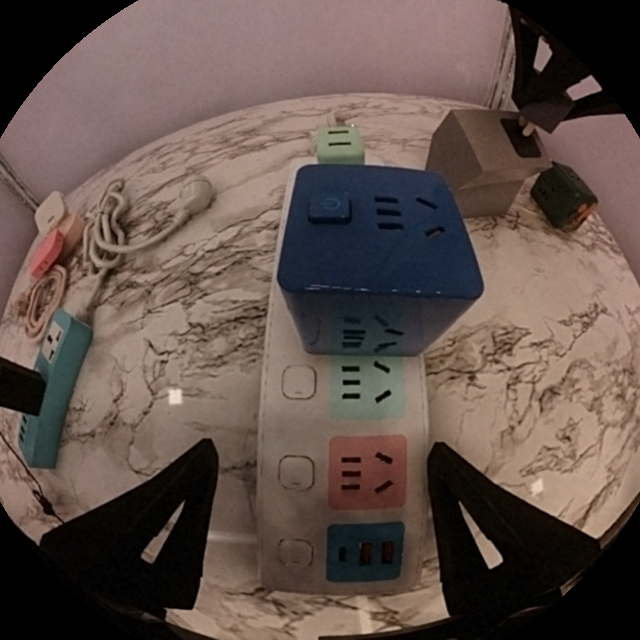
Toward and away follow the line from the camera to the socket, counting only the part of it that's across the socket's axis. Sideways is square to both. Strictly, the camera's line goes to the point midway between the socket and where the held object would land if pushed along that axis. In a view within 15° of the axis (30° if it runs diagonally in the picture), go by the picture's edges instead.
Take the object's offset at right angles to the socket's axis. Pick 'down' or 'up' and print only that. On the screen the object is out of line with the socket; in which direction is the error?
up

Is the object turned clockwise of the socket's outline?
Yes.

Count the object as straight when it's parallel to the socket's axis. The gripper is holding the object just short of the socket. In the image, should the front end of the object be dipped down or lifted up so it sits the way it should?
up

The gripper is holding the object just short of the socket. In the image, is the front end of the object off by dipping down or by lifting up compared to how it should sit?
down
